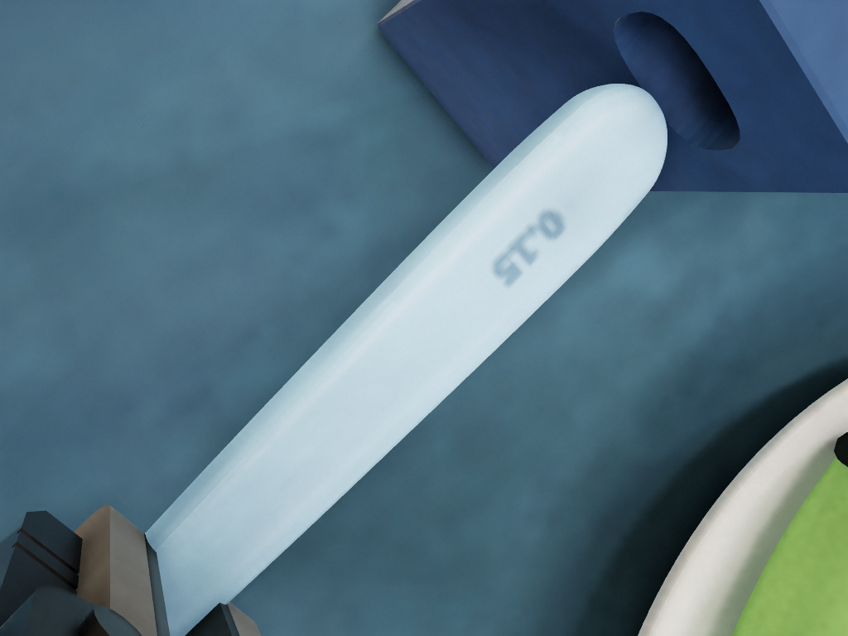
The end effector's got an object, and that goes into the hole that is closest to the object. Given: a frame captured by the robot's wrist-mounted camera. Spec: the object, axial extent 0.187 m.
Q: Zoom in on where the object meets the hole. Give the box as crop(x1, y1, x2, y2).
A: crop(358, 0, 848, 490)
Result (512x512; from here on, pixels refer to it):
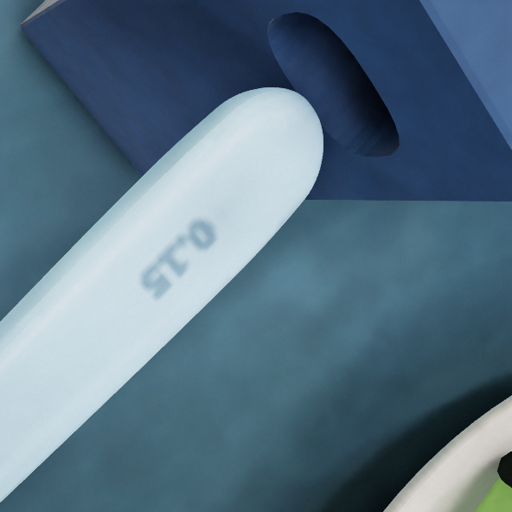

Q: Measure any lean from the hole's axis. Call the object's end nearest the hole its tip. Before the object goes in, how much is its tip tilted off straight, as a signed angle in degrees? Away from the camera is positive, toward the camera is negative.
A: -7°

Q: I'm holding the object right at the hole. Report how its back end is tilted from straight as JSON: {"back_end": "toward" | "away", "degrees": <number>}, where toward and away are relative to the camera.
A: {"back_end": "away", "degrees": 7}

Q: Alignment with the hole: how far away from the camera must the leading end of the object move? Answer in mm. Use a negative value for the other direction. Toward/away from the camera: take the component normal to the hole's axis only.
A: -3.3

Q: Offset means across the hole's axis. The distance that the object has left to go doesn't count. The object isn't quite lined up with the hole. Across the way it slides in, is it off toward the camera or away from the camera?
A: away

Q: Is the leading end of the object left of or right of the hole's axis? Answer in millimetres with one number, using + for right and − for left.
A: -0.4

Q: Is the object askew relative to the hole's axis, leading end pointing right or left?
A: Right

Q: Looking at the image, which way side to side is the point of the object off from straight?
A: Right
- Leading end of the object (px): (310, 106)
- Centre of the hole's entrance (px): (332, 88)
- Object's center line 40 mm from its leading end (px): (50, 352)
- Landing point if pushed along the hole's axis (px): (318, 97)
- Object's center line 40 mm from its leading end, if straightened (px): (65, 364)
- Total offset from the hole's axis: 3.3 mm
